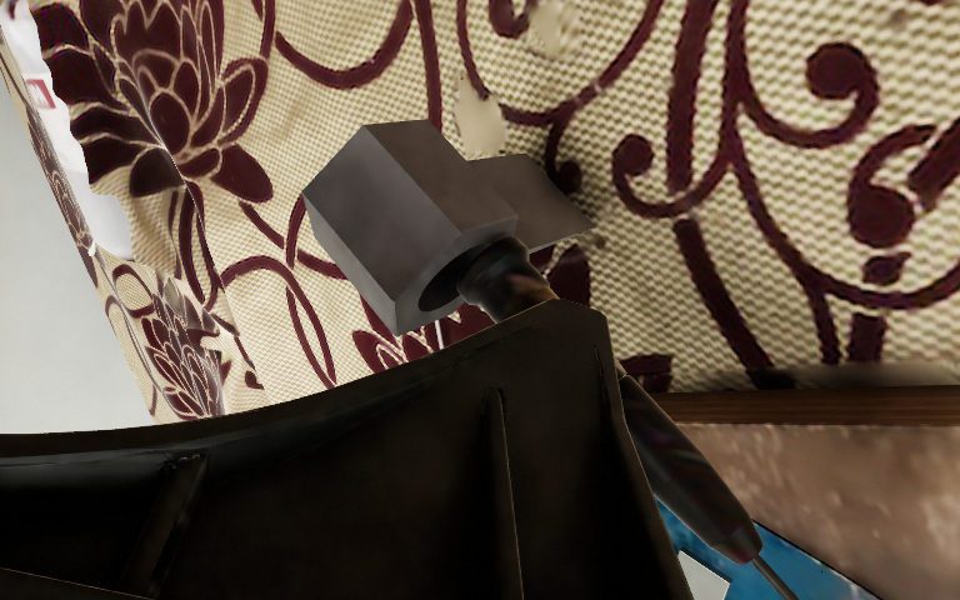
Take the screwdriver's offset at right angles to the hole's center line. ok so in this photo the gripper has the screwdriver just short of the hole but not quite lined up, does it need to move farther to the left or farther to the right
farther to the left
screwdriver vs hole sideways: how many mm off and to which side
7 mm, right
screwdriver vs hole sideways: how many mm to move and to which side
7 mm, left
